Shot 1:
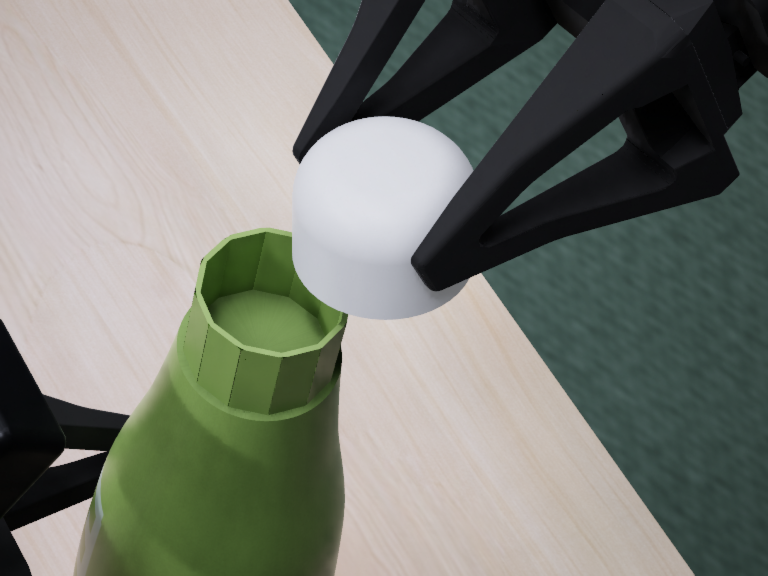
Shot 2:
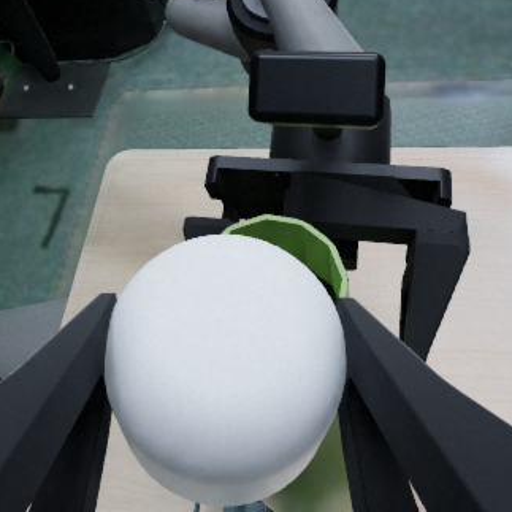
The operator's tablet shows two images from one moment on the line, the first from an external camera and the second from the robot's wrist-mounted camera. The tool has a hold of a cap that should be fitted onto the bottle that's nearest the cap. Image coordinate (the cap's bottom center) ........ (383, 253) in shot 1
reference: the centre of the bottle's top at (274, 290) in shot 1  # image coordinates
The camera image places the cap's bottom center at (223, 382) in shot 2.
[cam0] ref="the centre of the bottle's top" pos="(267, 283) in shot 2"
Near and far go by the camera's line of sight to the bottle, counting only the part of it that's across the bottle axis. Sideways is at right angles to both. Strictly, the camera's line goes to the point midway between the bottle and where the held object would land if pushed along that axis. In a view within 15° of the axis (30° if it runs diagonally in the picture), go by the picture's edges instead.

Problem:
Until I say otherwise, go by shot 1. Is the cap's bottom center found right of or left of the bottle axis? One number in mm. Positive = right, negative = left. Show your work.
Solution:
Bottom at (383, 253), bottle at (274, 290)
Gap along the axis ≈ 8.6 mm
Pushed straight on, it lands at (377, 274)
Its miss has a component of 95.2 px right
Scale that way ≈ 4.22 px/mm
Offset = 95.2 / 4.22 = 22.6 mm
Answer: +22.6

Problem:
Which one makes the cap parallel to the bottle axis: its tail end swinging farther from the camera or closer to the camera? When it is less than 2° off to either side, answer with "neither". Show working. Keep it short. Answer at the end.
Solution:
If it were straight, the cap would be seen about 38° from end-on
It's seen about 44° from end-on
Its tail end leans 44 - 38 = 6° farther from the camera, so its bottom points closer to the camera
Answer: Closer

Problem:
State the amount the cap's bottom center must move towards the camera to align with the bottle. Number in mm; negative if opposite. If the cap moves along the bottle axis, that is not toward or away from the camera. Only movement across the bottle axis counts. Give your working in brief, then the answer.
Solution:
Shot 1: bottom at (383, 253), bottle at (274, 290)
Shot 2: bottom at (223, 382), bottle at (267, 283)
Let g be the gap along the axis, d the offset away from shot 1's camera, and s the offset to the right in shot 1
s ≈ 22.6 mm
In shot 1 it looks 15.0 mm out along the axis: 0.59 g + 0.8 d - 0.02 s = 15.0
In shot 2 it looks -16.1 mm out along the axis: 0.41 g - 0.82 d - 0.4 s = -16.1
Solving: g = 8.7 mm, d = 12.9 mm
Answer: +12.9

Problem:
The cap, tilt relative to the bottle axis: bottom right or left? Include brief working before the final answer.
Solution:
Bottom at (383, 253)
30 mm back along its center line: (386, 161)
If it were straight, that would be at (407, 175)
The difference has a component of 23.7 px left
At about 4.38 px/mm, that's 23.7 / 4.38 = 5.4 mm
Its tail end leans asin(5.4 / 30) = 10° that way, so its bottom points right
Answer: Right
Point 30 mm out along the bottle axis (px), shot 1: (293, 214)
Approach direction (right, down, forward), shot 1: [-0.18, 0.58, 0.80]
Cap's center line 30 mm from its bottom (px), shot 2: (227, 324)
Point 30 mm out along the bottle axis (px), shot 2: (248, 221)
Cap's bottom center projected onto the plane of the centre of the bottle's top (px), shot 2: (231, 393)

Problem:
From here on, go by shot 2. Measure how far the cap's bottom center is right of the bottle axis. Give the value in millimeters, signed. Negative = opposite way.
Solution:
-17.5

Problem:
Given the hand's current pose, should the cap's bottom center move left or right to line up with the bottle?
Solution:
Right
